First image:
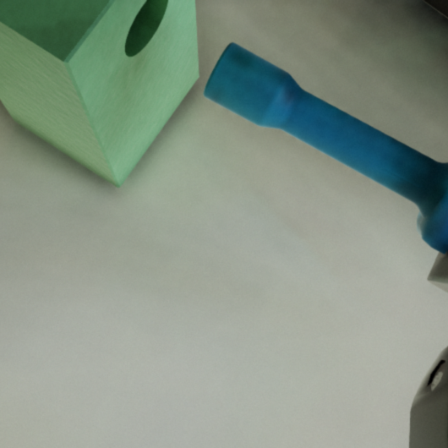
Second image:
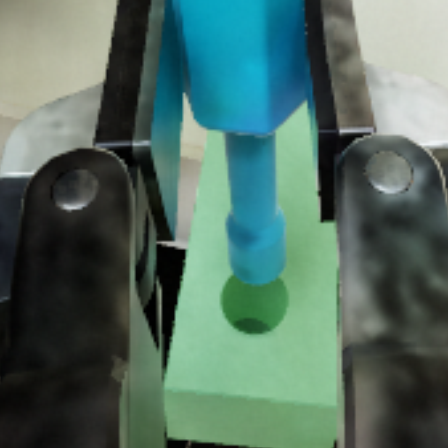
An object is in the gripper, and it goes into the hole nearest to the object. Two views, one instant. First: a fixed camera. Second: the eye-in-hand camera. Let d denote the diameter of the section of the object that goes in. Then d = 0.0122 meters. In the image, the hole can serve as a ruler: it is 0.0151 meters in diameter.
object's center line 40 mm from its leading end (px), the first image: (392, 165)

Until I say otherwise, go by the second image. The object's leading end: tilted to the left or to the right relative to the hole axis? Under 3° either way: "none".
right

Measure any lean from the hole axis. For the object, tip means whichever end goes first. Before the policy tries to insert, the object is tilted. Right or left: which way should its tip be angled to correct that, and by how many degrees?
Left, 5 degrees
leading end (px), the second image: (258, 258)
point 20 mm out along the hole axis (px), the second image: (259, 258)
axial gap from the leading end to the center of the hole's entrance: 16.4 mm
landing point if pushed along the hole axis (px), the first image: (148, 26)

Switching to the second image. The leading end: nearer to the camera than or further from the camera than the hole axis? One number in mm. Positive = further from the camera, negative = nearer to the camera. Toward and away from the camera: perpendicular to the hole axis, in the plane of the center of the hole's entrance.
1.6

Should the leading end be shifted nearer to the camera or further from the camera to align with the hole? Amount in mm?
nearer, 1.6 mm
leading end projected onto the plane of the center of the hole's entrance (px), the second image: (254, 291)
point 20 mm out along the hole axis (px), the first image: (231, 75)
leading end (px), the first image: (216, 68)
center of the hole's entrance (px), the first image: (147, 23)
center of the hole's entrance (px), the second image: (254, 299)
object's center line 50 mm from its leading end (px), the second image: (248, 95)

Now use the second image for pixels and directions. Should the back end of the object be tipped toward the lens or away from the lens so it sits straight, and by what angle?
Toward the lens, 6°

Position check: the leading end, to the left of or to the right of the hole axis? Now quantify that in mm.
left, 0.3 mm
